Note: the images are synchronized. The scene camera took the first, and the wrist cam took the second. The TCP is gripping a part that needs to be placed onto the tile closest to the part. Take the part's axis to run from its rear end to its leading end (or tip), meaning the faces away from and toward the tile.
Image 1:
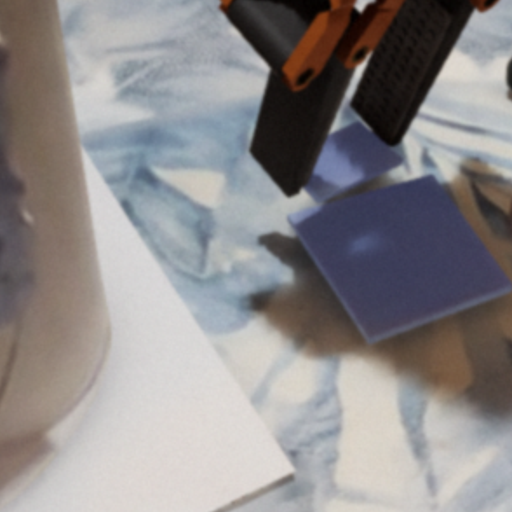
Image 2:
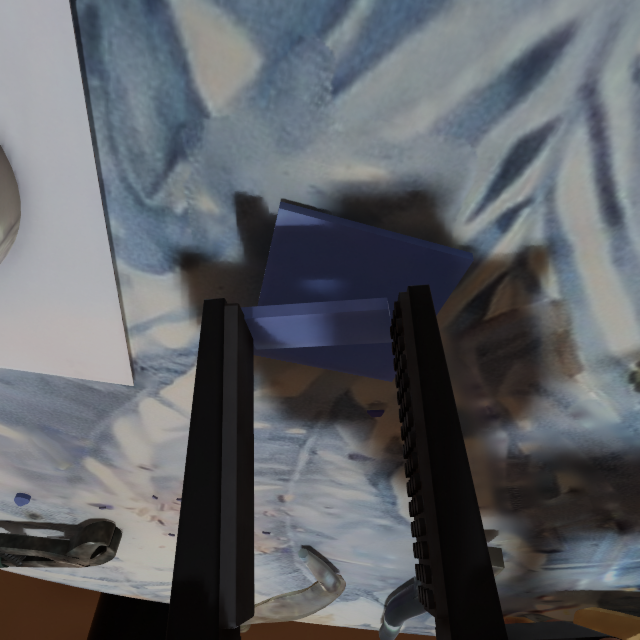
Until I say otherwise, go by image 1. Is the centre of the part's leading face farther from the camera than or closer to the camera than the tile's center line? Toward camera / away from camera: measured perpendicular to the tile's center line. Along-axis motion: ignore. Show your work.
Image 1: leading end at (341, 163), tile at (400, 247)
Image 2: leading end at (321, 320), tile at (348, 309)
Let g be the gap along the axis, d the offset away from image 1's camera, and s the offset to the right in image 1
s ≈ -19.6 mm
In image 1 it looks 26.9 mm out along the axis: 0.73 g + 0.69 d + 0.02 s = 26.9
In image 2 it looks 2.9 mm out along the axis: 0.73 g - 0.52 d + 0.44 s = 2.9
Solving: g = 25.1 mm, d = 13.0 mm
Answer: Farther
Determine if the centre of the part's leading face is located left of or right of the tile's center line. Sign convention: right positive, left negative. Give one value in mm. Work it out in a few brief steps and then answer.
Leading end at (341, 163), tile at (400, 247)
Gap along the axis ≈ 25.1 mm
Pushed straight on, it lands at (342, 221)
Its miss has a component of 58.3 px left
Scale that way ≈ 2.98 px/mm
Offset = 58.3 / 2.98 = 19.6 mm
Answer: -19.6
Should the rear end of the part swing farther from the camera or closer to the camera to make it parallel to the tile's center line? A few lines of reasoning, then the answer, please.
Leading end at (341, 163)
10 mm back along its center line: (349, 144)
If it were straight, that would be at (340, 139)
The difference has a component of 3.2 px closer to the camera
At about 1.95 px/mm, that's 3.2 / 1.95 = 1.6 mm
Its rear end leans asin(1.6 / 10) = 9° that way, so its leading end points farther from the camera
Answer: Farther
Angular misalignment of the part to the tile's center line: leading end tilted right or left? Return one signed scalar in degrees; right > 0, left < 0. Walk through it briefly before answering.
Leading end at (341, 163)
10 mm back along its center line: (349, 144)
If it were straight, that would be at (340, 139)
The difference has a component of 8.4 px right
At about 3.14 px/mm, that's 8.4 / 3.14 = 2.7 mm
Its rear end leans asin(2.7 / 10) = 16° that way, so its leading end points left
Answer: -16
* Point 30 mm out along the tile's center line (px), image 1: (402, 178)
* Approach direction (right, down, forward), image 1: [-0.05, 0.75, 0.66]
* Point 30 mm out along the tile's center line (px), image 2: (345, 390)
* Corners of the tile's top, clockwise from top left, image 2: (278, 208), (477, 254), (398, 383), (245, 353)
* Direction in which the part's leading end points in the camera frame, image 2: [-0.05, -0.91, 0.42]
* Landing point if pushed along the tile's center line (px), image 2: (326, 252)
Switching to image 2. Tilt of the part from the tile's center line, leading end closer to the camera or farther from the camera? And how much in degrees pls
17 degrees closer
